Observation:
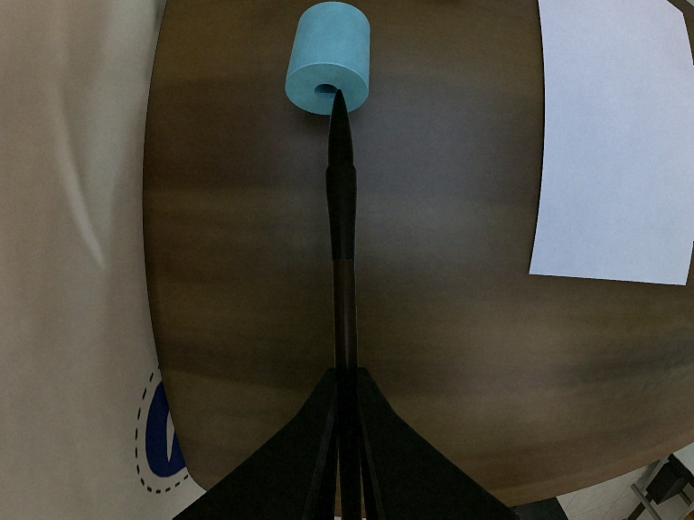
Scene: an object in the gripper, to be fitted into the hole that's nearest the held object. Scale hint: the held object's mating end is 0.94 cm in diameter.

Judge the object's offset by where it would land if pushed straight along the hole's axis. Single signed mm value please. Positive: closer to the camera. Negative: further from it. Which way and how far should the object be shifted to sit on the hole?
-2.7
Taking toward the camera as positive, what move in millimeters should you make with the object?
-2.7 mm
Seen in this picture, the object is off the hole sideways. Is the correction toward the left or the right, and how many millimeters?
Toward the left, 5.3 mm
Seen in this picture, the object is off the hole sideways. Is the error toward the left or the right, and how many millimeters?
Toward the right, 5.3 mm
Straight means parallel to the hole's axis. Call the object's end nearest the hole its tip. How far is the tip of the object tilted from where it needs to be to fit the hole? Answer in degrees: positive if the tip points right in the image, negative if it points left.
-4.7°
